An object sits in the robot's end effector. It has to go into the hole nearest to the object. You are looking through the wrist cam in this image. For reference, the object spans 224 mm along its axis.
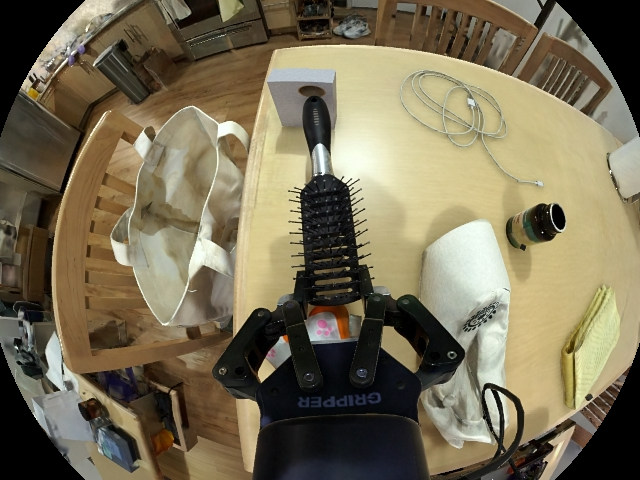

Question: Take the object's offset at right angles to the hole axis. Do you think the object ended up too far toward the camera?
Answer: No
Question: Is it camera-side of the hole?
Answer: No.
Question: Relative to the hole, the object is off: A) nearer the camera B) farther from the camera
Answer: B
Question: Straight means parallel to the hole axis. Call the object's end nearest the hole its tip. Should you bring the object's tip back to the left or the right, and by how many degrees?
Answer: The right, 15°
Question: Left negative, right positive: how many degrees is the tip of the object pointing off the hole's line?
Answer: -15°
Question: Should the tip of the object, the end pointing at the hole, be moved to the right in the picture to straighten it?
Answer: Yes
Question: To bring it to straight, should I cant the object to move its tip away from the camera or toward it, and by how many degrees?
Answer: Tip toward the camera, 5°
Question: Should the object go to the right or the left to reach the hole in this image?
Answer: The left
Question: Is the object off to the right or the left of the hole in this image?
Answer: The right
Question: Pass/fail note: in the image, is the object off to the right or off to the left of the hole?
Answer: Off to the right
